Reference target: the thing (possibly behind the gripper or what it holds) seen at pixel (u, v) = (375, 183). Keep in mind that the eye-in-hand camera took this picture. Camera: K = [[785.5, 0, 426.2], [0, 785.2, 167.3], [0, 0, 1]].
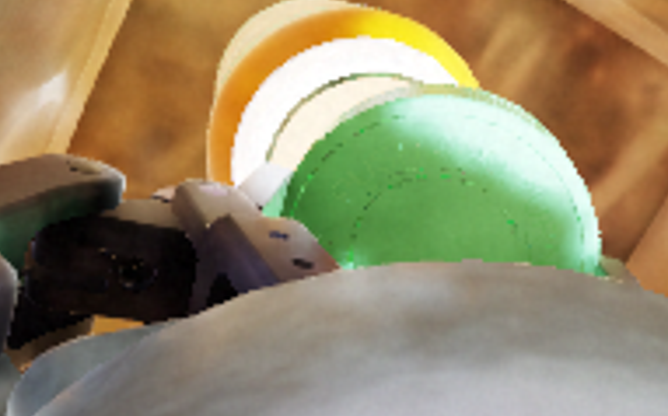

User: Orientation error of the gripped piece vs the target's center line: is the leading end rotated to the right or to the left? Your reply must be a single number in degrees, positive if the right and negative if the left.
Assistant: 14

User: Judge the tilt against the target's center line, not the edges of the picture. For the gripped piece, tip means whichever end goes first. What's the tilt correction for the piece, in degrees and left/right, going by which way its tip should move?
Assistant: 14° left

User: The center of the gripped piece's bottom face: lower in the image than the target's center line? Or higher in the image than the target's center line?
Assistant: lower

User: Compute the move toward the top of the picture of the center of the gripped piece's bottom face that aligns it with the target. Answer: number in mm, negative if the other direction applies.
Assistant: 4.2

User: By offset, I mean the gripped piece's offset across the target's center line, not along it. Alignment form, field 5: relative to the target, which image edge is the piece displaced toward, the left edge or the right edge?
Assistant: Right edge

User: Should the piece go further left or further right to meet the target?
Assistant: left

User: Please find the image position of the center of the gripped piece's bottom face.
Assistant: (434, 232)

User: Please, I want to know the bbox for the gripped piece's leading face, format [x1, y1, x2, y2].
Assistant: [285, 83, 584, 367]

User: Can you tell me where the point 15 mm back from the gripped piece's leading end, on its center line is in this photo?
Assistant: (434, 254)

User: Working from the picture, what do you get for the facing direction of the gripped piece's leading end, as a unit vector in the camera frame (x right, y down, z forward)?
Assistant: [0.01, -0.24, 0.97]

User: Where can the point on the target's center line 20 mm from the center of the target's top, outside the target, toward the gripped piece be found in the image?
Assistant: (388, 202)

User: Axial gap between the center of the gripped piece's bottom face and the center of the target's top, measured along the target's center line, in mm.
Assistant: Can't tell exactly from this far: about 20 to 42 mm. A closer look would help.

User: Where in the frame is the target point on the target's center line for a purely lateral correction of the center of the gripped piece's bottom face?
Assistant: (398, 217)

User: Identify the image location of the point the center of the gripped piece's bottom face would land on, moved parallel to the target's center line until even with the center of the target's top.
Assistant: (407, 196)
